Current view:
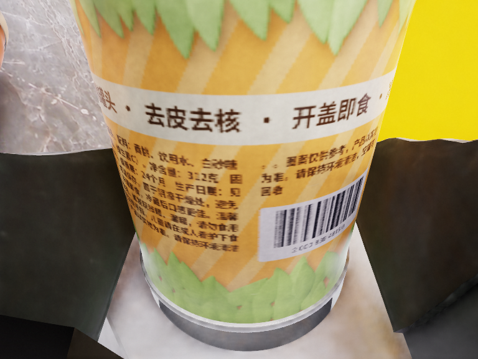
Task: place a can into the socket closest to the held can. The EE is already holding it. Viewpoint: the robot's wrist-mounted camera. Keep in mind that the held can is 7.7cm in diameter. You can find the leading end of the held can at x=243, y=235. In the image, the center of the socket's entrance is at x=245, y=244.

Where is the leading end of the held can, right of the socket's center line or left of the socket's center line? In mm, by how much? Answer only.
Left, 0.5 mm
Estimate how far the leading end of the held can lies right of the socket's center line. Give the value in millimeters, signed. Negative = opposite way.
-0.5
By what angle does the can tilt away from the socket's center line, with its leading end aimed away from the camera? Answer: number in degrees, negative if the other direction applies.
-10
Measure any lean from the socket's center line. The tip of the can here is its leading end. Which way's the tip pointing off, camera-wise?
Toward the camera.
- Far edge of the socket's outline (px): x=245, y=178
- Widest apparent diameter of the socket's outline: 199 px
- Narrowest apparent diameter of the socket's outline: 172 px
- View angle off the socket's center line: 35°
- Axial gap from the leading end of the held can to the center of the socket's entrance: 6.7 mm
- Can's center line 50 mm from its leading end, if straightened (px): x=244, y=123
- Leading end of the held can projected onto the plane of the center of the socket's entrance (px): x=243, y=245
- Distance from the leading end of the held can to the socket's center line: 0.7 mm
